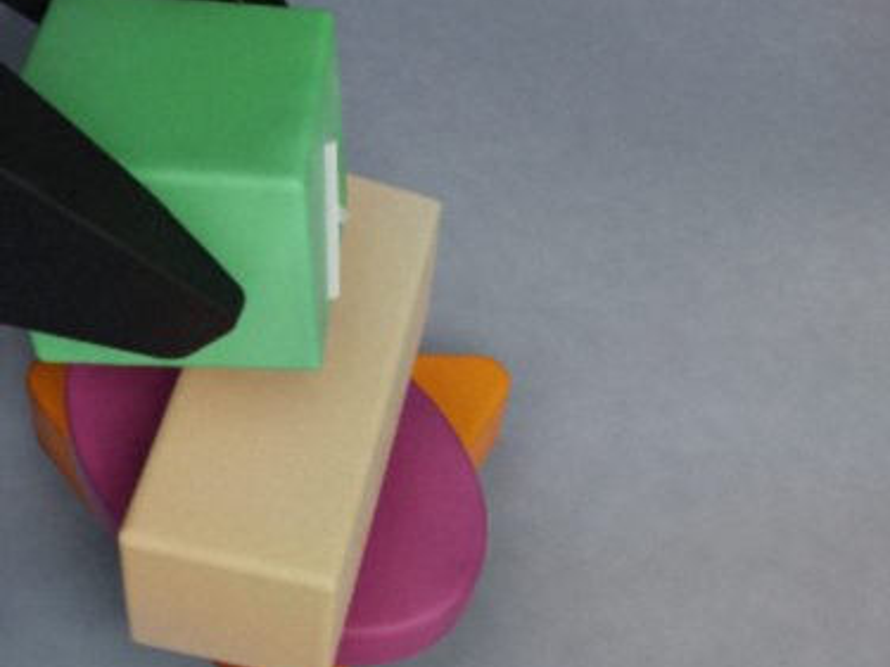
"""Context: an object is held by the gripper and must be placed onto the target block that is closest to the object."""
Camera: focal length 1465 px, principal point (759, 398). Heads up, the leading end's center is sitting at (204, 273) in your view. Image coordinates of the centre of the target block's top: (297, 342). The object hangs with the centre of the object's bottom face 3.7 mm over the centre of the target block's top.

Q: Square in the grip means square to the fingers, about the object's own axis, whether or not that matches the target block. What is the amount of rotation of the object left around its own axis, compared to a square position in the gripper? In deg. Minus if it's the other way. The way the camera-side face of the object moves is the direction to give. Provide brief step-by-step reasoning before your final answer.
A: Across its leading end, its midline runs from (68, 266) to (336, 280)
Square in the fingers, that would run from (74, 253) to (333, 293)
So it's rolled about 8° right
Final answer: -8
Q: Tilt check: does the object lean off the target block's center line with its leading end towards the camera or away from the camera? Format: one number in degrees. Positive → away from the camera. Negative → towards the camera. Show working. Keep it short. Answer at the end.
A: If it were straight, the object would be seen about 42° from end-on
It's seen about 47° from end-on
Its top leans 47 - 42 = 5° away from the camera, so its leading end points towards the camera
Final answer: -5
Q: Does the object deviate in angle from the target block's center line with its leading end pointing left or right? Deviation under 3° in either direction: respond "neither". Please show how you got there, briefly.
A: Leading end at (204, 273)
20 mm back along its center line: (179, 127)
If it were straight, that would be at (201, 139)
The difference has a component of 22.8 px left
At about 10.7 px/mm, that's 22.8 / 10.7 = 2.1 mm
Its top leans asin(2.1 / 20) = 6° that way, so its leading end points right
Final answer: right
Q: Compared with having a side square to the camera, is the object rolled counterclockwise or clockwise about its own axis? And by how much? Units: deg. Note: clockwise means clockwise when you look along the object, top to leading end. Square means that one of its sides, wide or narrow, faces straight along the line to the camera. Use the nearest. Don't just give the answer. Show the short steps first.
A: Across its leading end, its midline runs from (68, 266) to (336, 280)
Square to the camera, that would run from (65, 290) to (335, 257)
So it's rolled about 16° clockwise
Final answer: 16° clockwise
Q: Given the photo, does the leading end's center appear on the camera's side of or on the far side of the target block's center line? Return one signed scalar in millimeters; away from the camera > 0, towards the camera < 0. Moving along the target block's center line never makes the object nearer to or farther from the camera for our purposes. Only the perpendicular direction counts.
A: 6.4
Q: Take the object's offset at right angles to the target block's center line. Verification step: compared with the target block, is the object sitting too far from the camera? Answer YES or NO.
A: YES
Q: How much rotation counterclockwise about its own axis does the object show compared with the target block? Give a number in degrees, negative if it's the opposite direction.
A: 7
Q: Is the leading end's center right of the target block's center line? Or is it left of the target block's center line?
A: left
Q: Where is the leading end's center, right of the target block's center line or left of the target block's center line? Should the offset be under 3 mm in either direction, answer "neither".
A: left
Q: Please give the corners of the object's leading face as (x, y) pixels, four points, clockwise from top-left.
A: (99, 180), (351, 195), (321, 377), (35, 365)
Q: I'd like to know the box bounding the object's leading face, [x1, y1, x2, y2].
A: [35, 180, 351, 377]
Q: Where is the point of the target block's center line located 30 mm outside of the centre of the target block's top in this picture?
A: (307, 144)
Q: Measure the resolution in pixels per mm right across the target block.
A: 9.4
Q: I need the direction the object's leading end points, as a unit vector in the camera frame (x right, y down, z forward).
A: [-0.15, 0.67, 0.73]
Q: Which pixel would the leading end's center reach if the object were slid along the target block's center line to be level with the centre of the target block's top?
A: (205, 296)
